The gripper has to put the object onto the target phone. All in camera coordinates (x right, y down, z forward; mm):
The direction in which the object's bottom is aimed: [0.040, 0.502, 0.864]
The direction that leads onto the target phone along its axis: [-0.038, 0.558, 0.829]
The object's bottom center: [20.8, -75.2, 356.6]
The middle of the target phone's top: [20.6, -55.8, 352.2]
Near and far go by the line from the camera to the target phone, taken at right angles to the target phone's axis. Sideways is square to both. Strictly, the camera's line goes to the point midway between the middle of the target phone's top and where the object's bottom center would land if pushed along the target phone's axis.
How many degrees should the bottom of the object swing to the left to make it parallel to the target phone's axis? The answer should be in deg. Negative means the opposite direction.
+4
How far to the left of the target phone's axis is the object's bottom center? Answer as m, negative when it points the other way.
+0.0023
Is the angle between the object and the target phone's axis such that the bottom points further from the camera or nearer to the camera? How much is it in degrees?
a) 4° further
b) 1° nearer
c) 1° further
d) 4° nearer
a
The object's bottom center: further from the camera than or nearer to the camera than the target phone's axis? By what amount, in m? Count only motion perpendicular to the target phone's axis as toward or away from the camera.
Further, 0.0184 m
